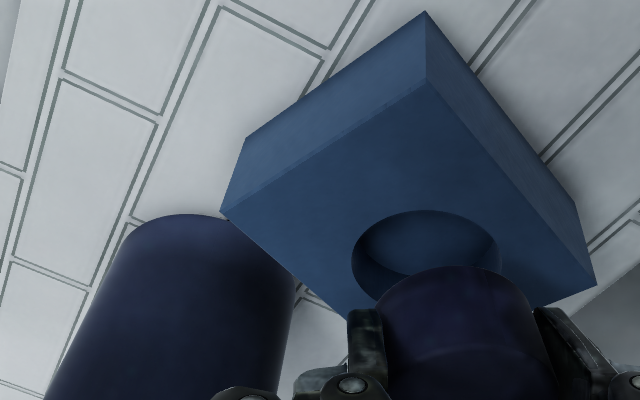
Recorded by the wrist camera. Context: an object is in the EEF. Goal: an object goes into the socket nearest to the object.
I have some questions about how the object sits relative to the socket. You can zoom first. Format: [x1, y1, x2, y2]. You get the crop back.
[260, 20, 640, 400]
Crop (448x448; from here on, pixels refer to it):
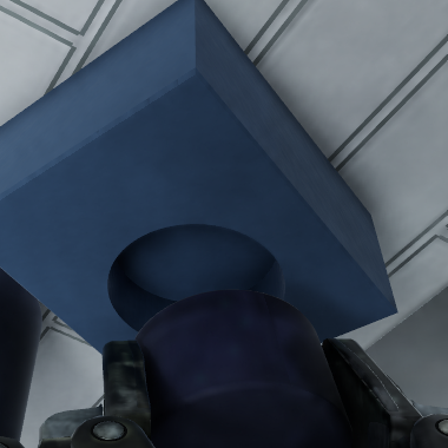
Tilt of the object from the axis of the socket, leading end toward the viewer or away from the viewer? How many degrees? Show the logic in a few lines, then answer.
If it were straight, the object would be seen about 51° from end-on
It's seen about 46° from end-on
Its tail end leans 51 - 46 = 5° toward the viewer, so its leading end points away from the viewer
So: away, 5°
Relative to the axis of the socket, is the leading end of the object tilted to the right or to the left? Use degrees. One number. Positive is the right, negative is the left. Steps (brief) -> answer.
Leading end at [222, 359]
20 mm back along its center line: [237, 431]
If it were straight, that would be at [225, 437]
The difference has a component of 12.2 px to the right
At about 5.05 px/mm, that's 12.2 / 5.05 = 2.4 mm
Its tail end leans asin(2.4 / 20) = 7° that way, so its leading end points to the left
So: -7
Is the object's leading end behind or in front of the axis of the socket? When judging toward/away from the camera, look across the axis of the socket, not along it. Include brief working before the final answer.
Leading end at [222, 359], socket at [194, 290]
Gap along the axis ≈ 22.5 mm
Pushed straight in, it lands at [219, 287]
Its miss has a component of 2.6 px toward the viewer
Scale that way ≈ 2.86 px/mm
Offset = 2.6 / 2.86 = 0.9 mm
So: in front
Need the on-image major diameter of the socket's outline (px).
178 px
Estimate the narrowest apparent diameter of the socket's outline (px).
123 px
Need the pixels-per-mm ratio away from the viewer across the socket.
2.8
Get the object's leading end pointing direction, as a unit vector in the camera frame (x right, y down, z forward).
[0.01, -0.56, 0.83]
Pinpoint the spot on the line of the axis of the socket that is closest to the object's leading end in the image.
[195, 362]
